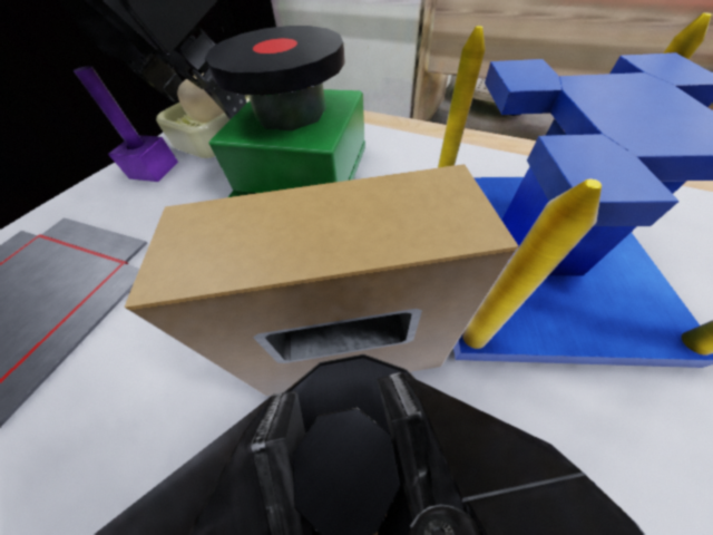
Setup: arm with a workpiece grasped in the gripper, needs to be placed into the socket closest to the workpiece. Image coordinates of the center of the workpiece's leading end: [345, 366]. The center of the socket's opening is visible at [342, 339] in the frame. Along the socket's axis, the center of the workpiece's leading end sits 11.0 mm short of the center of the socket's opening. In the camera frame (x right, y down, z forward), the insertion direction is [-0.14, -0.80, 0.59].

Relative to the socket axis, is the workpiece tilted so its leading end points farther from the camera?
no
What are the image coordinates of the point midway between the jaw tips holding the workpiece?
[348, 432]
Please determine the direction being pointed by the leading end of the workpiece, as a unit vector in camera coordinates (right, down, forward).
[-0.17, -0.83, 0.53]
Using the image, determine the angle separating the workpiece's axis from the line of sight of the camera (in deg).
77°
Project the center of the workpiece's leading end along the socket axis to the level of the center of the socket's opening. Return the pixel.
[342, 339]
